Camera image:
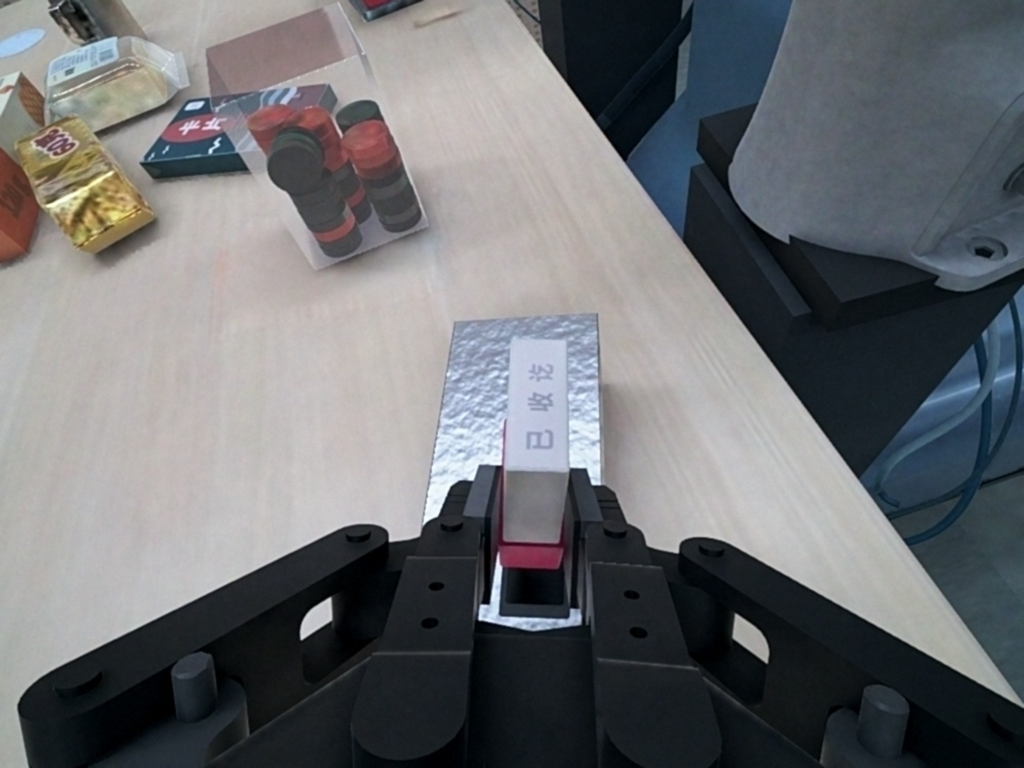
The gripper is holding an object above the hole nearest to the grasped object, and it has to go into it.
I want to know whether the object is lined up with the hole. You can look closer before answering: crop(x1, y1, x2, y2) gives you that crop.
crop(310, 340, 670, 700)
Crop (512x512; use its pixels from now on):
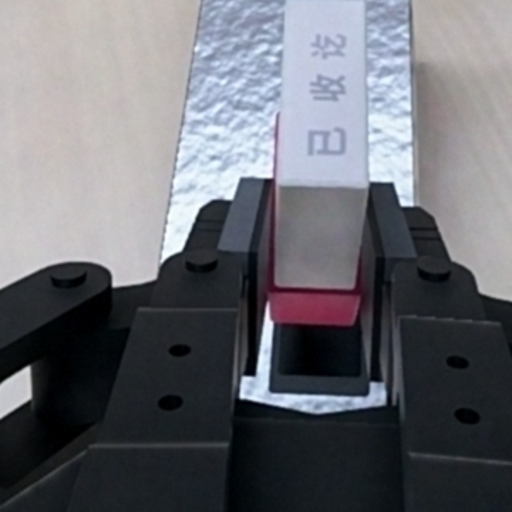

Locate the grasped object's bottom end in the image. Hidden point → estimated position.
[313, 235]

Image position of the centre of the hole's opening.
[322, 289]

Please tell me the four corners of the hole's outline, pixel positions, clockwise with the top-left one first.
[288, 211], [363, 211], [361, 377], [277, 375]

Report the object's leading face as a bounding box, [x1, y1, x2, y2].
[269, 155, 354, 326]

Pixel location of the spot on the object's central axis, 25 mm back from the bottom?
[316, 190]

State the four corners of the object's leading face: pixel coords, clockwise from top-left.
[277, 155], [353, 158], [354, 326], [269, 322]

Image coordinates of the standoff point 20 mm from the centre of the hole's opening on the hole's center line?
[310, 260]

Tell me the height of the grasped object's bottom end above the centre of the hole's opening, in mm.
22 mm

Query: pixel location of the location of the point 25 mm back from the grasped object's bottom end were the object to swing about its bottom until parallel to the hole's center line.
[295, 188]

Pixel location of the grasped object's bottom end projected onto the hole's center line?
[309, 257]

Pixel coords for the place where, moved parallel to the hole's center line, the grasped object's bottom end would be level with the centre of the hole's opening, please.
[326, 268]

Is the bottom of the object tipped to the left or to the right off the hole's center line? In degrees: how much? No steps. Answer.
left, 8.5 deg

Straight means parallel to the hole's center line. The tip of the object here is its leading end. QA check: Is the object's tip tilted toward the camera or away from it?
The tip is tilted 4.7° away from the camera.

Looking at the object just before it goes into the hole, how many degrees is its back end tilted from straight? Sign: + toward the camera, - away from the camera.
+4.7°

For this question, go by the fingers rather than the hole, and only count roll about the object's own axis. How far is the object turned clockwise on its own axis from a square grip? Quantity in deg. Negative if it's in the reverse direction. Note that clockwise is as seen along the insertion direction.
-0.2

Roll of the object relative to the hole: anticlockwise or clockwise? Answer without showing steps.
anticlockwise

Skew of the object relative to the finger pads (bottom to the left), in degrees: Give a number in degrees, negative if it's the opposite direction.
0.5

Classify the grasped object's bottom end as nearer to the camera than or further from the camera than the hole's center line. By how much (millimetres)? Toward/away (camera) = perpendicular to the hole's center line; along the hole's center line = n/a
further, 4 mm
